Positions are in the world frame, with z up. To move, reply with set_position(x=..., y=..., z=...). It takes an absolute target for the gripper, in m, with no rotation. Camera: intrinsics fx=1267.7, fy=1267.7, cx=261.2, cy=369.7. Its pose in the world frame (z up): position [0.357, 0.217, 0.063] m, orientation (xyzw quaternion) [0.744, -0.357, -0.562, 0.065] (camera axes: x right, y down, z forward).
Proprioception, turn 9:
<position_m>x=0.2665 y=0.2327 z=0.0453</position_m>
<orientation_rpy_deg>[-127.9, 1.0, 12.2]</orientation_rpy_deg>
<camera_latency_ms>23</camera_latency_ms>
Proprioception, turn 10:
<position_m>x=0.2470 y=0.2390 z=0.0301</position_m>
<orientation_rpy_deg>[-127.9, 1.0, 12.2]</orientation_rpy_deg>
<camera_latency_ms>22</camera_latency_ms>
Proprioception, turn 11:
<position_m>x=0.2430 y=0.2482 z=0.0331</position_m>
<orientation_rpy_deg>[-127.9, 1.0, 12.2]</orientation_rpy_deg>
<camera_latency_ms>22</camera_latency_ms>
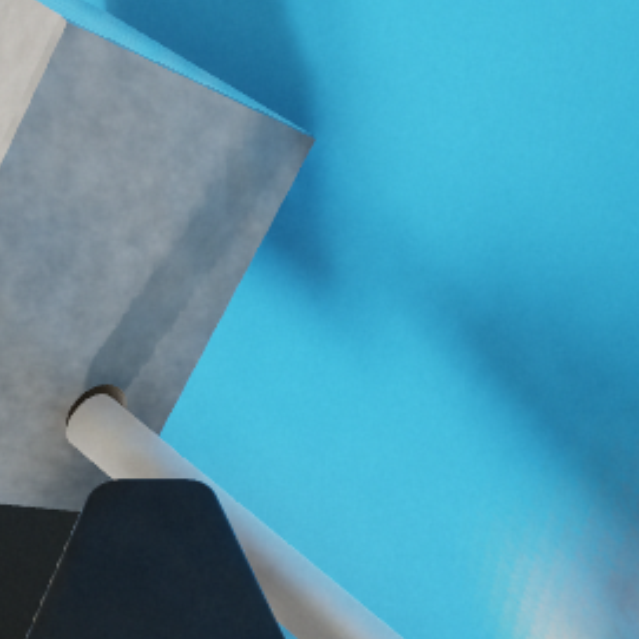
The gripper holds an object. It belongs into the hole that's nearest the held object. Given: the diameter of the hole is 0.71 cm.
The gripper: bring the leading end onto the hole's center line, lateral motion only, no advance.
set_position(x=0.2419, y=0.2477, z=0.0318)
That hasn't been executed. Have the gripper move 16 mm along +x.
set_position(x=0.2590, y=0.2482, z=0.0331)
